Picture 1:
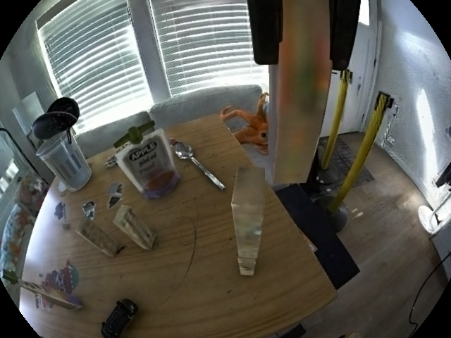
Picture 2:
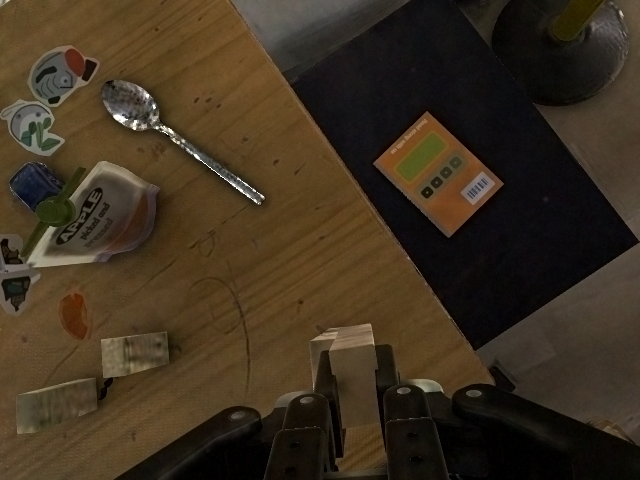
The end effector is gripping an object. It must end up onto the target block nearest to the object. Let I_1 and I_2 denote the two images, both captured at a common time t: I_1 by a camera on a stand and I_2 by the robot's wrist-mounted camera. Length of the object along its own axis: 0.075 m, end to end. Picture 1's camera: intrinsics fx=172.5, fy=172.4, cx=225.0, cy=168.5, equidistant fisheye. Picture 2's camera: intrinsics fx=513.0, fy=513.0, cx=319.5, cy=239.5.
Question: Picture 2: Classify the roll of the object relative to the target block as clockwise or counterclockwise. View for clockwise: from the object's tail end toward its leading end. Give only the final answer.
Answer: counterclockwise

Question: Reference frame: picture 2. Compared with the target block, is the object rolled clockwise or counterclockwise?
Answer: counterclockwise

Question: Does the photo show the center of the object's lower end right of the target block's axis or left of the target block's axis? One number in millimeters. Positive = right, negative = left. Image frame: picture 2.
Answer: 16.2

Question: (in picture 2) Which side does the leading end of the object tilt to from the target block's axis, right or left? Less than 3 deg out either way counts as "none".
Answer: none

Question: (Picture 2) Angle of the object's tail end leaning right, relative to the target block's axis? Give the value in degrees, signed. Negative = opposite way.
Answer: 1

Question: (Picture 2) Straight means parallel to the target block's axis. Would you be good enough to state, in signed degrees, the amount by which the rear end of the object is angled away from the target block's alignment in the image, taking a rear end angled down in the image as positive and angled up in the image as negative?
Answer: +2°

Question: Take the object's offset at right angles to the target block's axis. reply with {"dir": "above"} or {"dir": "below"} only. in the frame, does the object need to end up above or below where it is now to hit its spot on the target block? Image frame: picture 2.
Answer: {"dir": "below"}

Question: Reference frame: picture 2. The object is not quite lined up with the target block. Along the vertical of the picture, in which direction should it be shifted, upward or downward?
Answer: Downward

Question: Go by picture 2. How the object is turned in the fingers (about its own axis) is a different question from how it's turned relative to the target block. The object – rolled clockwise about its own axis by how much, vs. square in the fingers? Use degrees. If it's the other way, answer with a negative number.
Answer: -3
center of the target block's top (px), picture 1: [249, 183]
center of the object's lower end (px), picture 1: [285, 163]
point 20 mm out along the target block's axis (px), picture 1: [248, 151]
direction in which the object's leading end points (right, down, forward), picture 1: [0.12, 0.70, 0.71]
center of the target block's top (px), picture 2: [326, 365]
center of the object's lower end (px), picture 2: [359, 352]
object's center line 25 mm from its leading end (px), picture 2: [359, 360]
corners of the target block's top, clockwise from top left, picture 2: [308, 340], [339, 337], [344, 390], [313, 393]
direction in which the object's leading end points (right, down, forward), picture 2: [0.08, 0.08, 0.99]
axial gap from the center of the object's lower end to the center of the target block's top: 8.8 mm
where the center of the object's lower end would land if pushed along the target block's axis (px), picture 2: [359, 350]
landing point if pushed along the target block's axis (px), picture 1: [283, 176]
